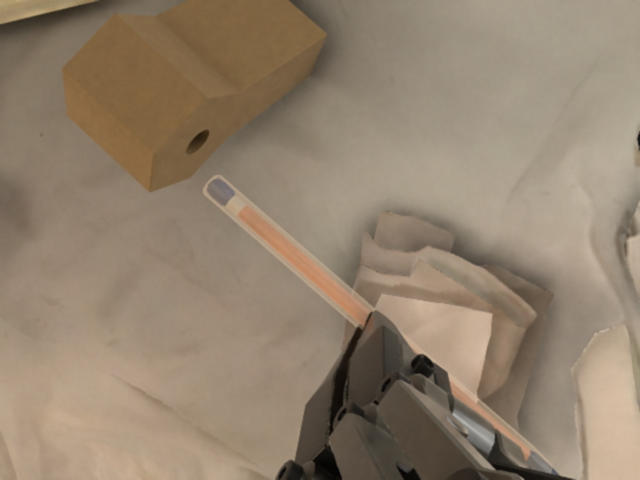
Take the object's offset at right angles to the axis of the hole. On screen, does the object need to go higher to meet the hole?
Yes
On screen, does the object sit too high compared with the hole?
No
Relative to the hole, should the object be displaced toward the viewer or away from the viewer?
Toward the viewer
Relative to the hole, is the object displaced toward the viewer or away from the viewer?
Away from the viewer
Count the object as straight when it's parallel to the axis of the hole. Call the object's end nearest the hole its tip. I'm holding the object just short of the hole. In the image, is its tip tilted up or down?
Down
